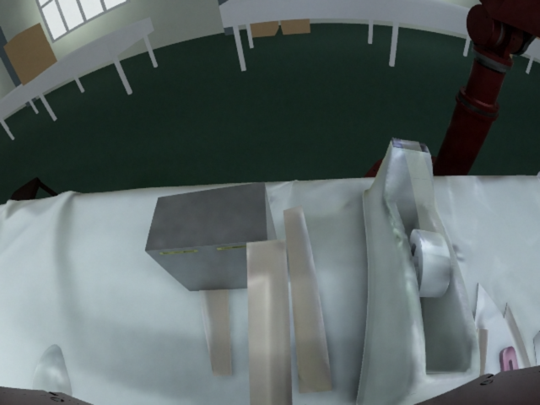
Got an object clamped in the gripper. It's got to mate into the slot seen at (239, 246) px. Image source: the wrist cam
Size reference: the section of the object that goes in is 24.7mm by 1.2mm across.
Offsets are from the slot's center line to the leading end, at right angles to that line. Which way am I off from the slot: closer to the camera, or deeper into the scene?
Closer to the camera.
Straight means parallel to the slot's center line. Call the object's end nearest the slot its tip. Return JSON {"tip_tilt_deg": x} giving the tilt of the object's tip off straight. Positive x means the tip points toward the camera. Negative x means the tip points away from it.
{"tip_tilt_deg": 6}
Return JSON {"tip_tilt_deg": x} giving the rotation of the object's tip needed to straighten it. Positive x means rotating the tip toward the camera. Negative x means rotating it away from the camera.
{"tip_tilt_deg": -6}
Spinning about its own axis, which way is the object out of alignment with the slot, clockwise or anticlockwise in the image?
It's out clockwise.
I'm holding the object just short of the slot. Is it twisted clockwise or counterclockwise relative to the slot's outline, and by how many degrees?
Clockwise, 5 degrees.
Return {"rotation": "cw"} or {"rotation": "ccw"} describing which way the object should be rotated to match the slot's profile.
{"rotation": "ccw"}
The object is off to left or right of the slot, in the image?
Right
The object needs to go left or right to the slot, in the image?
Left
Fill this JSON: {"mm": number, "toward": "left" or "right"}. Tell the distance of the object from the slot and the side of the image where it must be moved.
{"mm": 17.7, "toward": "left"}
